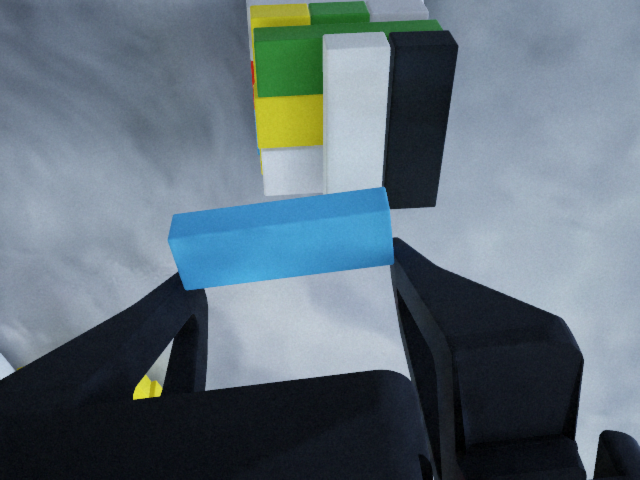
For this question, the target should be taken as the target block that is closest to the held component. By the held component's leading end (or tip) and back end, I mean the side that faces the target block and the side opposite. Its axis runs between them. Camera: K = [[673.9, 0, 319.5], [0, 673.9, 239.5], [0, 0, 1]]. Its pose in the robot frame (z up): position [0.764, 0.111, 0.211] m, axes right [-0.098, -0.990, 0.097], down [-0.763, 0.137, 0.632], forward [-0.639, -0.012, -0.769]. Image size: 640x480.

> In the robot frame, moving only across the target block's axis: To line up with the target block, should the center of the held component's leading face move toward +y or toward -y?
-y
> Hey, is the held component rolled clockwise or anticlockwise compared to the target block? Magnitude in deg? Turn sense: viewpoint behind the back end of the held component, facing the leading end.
Anticlockwise, 6 deg
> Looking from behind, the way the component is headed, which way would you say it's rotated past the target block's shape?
Counterclockwise.
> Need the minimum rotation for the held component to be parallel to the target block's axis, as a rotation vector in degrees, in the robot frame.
[3, -1, 0]
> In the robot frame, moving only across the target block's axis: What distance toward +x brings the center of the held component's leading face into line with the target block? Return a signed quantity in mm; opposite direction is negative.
5.9
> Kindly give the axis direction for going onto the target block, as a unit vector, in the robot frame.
[0.00, 0.00, -1.00]
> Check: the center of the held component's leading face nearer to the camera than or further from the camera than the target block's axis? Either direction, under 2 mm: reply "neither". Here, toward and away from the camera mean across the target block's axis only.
Further
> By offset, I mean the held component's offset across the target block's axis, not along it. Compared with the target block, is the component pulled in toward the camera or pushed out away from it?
Pushed out
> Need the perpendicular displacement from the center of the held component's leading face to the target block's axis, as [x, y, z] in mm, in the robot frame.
[5.9, -4.7, 0.0]
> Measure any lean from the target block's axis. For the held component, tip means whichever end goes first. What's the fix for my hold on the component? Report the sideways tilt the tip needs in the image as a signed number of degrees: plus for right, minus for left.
-3°
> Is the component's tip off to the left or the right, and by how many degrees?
The right, 3°
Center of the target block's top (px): [289, 123]
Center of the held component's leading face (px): [283, 226]
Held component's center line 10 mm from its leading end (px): [283, 252]
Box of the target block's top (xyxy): [252, 94, 324, 150]
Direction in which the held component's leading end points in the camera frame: [-0.04, -0.62, 0.78]
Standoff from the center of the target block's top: 39.1 mm
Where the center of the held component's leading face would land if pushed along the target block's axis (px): [276, 142]
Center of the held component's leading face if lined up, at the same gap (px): [299, 204]
